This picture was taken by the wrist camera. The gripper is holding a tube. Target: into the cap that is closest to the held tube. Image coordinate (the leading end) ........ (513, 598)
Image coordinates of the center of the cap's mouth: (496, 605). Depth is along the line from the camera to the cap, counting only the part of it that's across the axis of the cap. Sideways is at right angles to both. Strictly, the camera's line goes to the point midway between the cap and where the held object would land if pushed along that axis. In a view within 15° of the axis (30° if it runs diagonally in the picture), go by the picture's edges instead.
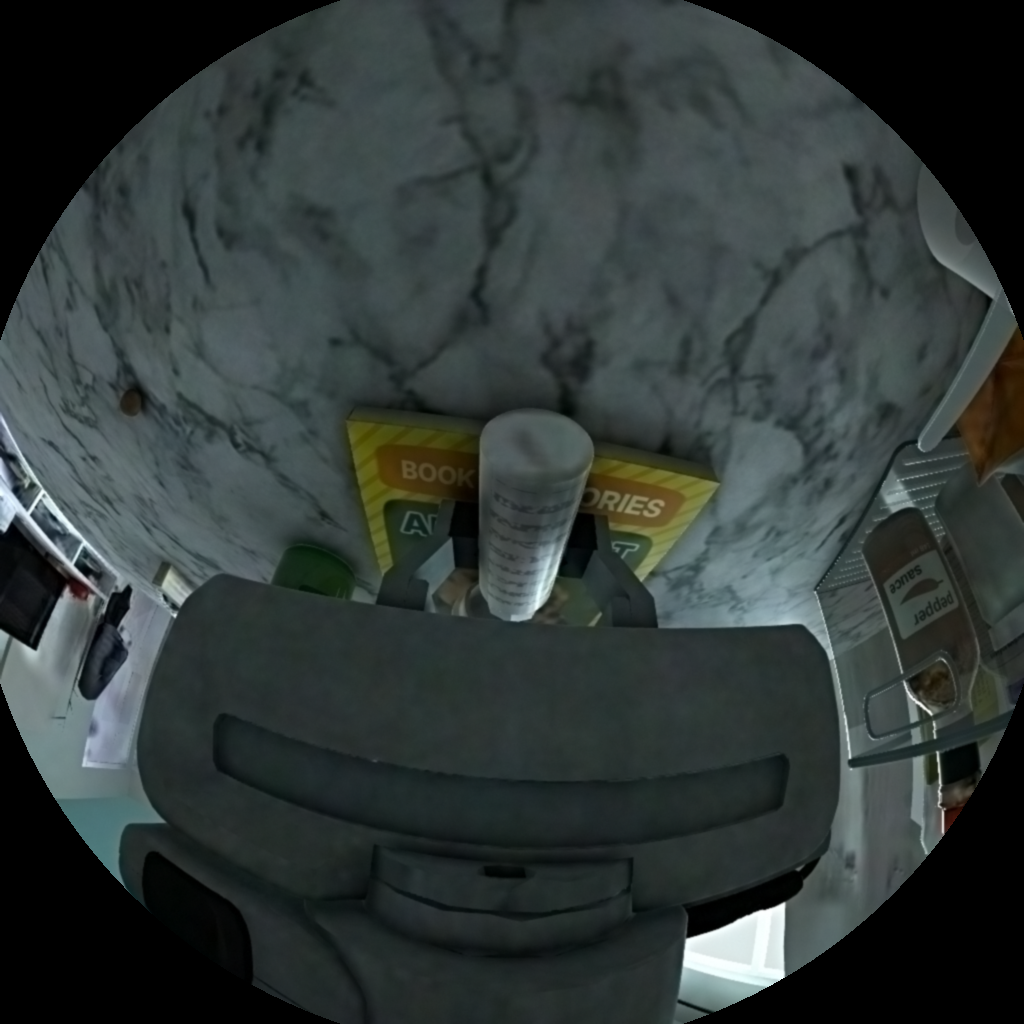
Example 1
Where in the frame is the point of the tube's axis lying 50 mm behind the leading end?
(524, 525)
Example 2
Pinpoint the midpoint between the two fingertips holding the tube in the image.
(523, 515)
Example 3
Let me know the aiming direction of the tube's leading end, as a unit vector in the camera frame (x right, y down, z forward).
[-0.07, 0.64, 0.76]
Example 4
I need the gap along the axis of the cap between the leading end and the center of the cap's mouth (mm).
10.2 mm
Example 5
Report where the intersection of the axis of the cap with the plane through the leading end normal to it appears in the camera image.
(503, 595)
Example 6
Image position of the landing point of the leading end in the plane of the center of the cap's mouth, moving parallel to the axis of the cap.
(505, 607)
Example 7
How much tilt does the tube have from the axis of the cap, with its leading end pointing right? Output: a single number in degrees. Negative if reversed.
+13
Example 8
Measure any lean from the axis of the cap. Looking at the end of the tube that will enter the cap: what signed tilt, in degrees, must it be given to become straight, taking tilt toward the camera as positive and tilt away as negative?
8°
